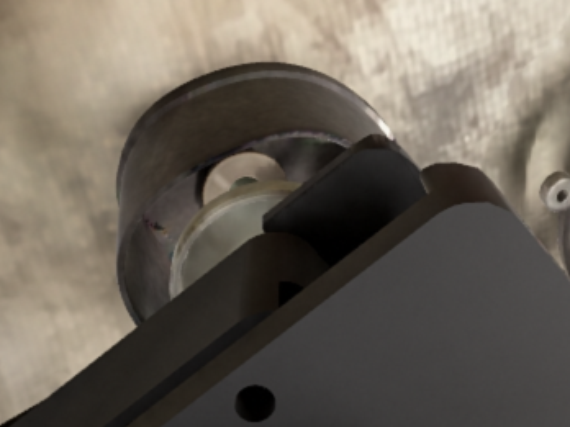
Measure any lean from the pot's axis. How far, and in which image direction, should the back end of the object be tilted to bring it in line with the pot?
9° to the right
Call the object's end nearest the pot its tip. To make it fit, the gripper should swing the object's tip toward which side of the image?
Left
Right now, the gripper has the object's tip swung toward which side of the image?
Right
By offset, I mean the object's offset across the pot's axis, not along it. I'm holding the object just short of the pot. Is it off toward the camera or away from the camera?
It's off toward the camera.
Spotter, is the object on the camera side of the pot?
Yes
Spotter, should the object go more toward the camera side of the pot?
No
